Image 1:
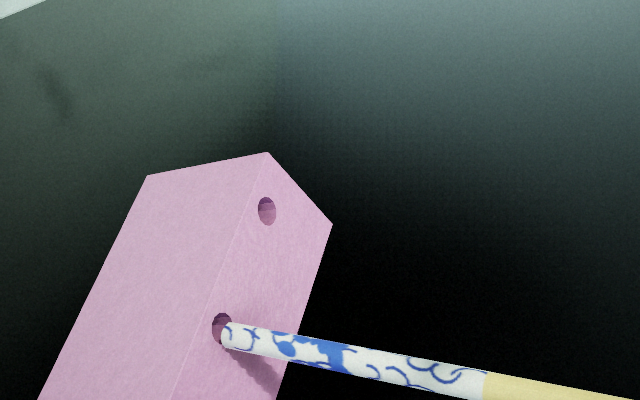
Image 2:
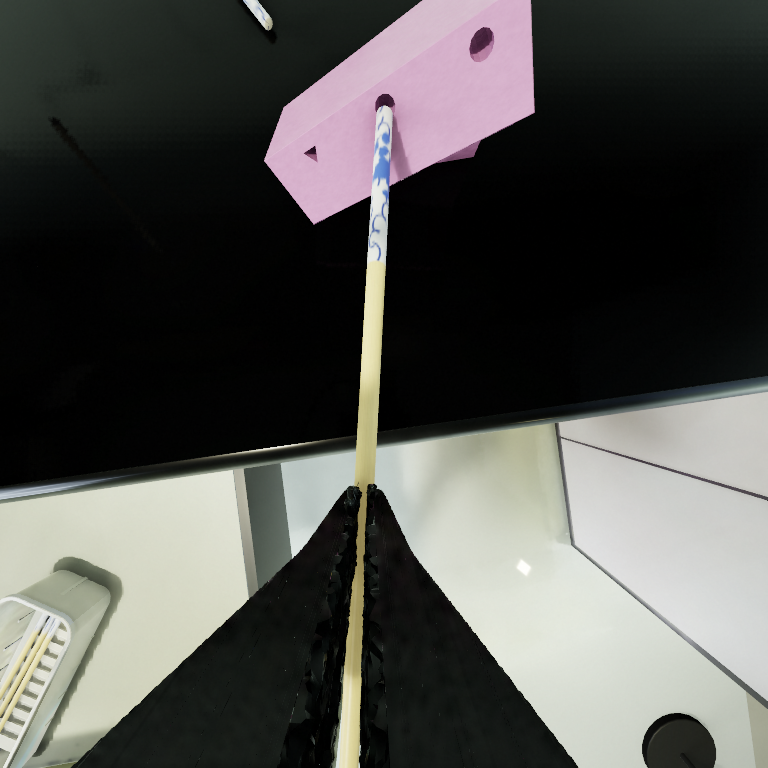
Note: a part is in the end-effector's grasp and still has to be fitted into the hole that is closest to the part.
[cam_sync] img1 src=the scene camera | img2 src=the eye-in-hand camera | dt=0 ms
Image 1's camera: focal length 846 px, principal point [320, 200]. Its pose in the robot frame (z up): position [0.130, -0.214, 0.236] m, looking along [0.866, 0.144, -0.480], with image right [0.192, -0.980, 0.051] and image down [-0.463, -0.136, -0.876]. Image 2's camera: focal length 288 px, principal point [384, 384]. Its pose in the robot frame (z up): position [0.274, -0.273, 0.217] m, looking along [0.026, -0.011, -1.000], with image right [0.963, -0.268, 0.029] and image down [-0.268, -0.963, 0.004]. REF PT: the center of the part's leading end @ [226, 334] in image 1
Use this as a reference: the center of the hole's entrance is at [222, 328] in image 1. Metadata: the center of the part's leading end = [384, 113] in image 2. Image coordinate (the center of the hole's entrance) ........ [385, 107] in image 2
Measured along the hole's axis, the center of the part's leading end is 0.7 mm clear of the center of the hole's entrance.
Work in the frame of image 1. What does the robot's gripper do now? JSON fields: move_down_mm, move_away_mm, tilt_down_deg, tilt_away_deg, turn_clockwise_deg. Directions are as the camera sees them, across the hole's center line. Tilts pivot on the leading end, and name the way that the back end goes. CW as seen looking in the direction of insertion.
{"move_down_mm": -1.7, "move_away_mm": -0.9, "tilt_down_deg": -11, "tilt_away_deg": -7, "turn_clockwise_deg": 0}
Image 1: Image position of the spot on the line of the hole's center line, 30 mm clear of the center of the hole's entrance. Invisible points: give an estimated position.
[309, 325]
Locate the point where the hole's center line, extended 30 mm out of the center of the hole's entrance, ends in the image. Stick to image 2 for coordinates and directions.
[382, 146]
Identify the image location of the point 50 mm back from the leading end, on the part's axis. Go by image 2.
[379, 210]
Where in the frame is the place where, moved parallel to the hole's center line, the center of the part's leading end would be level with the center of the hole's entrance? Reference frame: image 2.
[384, 112]
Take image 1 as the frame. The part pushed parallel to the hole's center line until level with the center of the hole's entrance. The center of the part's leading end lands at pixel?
[224, 334]
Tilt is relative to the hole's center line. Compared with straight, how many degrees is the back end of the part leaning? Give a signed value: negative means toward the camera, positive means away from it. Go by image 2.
+13°
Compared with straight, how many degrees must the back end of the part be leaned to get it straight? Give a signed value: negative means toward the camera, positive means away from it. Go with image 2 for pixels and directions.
-13°
